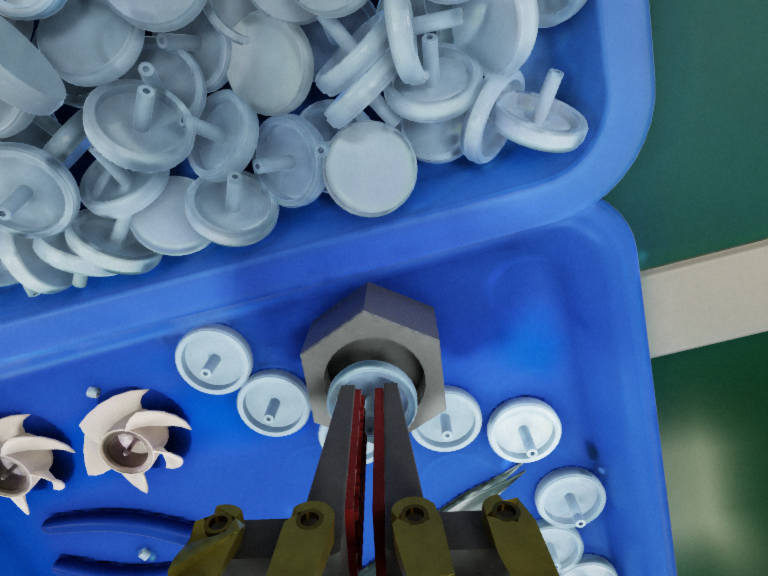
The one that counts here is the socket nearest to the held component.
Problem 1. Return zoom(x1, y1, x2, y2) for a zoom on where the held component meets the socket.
zoom(250, 310, 450, 510)
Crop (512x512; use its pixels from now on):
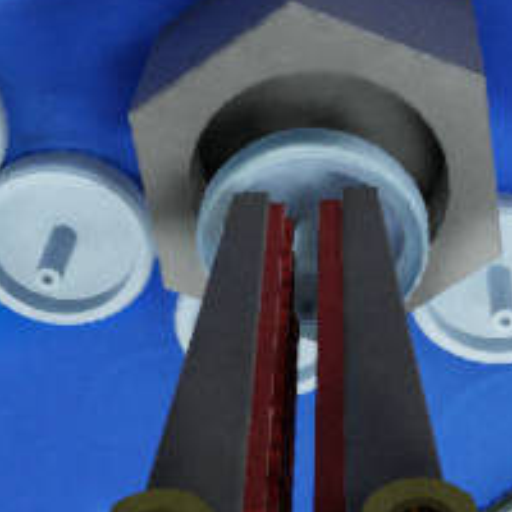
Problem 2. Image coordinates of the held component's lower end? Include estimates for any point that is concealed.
(314, 220)
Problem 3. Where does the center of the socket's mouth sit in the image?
(318, 188)
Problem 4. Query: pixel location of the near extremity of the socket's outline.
(328, 70)
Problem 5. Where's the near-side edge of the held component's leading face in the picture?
(321, 127)
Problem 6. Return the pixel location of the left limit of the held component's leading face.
(206, 211)
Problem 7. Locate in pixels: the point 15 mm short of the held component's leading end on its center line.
(308, 287)
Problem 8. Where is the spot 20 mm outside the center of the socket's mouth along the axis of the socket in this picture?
(312, 269)
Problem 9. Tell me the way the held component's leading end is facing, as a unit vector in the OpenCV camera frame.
[0.03, -0.40, 0.92]
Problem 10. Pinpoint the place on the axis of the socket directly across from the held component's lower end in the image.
(317, 202)
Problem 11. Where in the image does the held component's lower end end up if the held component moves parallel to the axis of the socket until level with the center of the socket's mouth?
(315, 205)
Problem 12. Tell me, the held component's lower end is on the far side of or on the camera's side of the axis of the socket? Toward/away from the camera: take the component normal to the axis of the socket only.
Far side
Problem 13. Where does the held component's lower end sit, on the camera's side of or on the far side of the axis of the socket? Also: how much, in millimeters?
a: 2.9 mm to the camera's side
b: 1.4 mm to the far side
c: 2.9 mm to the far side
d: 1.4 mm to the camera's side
c
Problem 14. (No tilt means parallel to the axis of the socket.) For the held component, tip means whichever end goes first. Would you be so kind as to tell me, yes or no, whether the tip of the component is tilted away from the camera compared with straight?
No
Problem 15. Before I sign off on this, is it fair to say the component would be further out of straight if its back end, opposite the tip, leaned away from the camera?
Yes
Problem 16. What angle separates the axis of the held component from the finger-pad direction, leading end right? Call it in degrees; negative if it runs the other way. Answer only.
2
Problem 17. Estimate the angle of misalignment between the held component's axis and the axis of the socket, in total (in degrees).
3°
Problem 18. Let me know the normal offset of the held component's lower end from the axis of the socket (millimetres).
2.9 mm
